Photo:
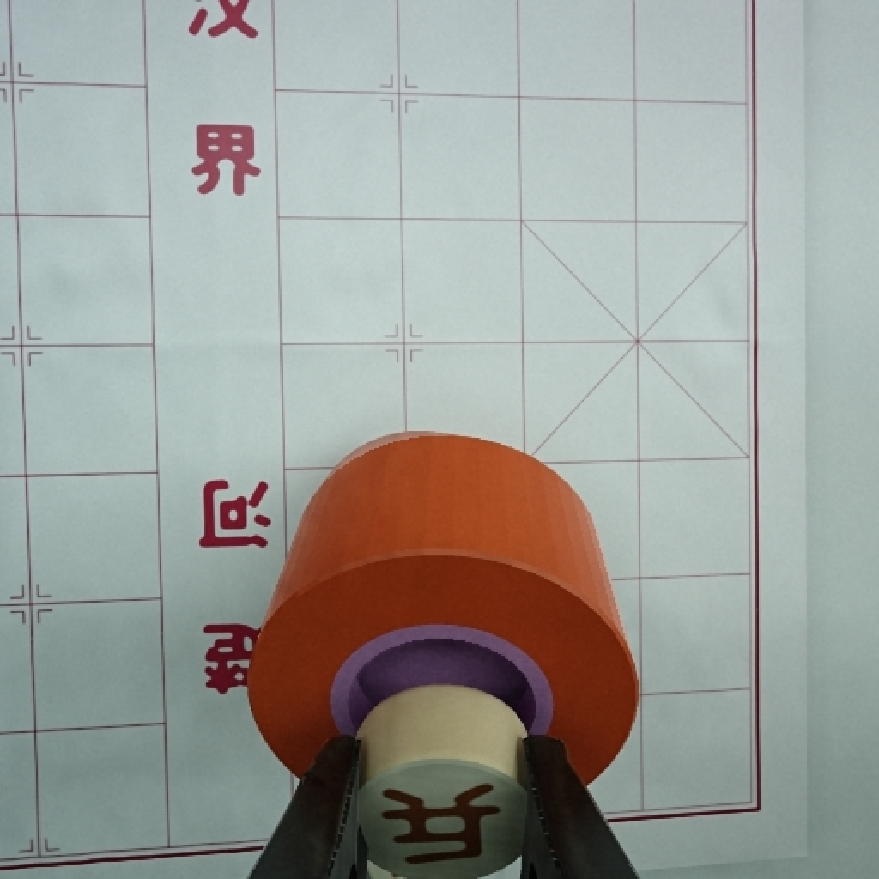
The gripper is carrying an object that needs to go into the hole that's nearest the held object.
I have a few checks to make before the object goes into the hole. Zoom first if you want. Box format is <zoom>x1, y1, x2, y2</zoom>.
<zoom>250, 489, 640, 879</zoom>
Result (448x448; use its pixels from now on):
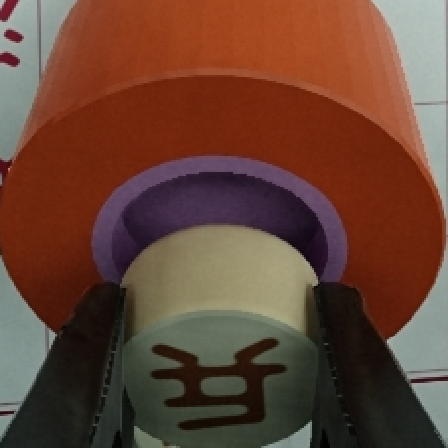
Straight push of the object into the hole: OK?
No. Shift the object 2.5 mm closer to the camera. Then push it straight in.
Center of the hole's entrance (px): [219, 252]
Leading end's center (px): [220, 293]
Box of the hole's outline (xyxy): [112, 171, 327, 324]
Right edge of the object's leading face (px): [319, 295]
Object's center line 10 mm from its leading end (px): [220, 366]
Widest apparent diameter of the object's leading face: 198 px
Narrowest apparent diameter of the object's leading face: 139 px
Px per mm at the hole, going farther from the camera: 5.5
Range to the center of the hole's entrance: 11.0 cm
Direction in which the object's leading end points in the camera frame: [0.00, -0.45, 0.89]
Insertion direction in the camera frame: [0.03, -0.47, 0.88]
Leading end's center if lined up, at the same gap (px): [218, 279]
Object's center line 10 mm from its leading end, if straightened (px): [217, 367]
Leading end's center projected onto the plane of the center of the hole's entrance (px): [221, 266]
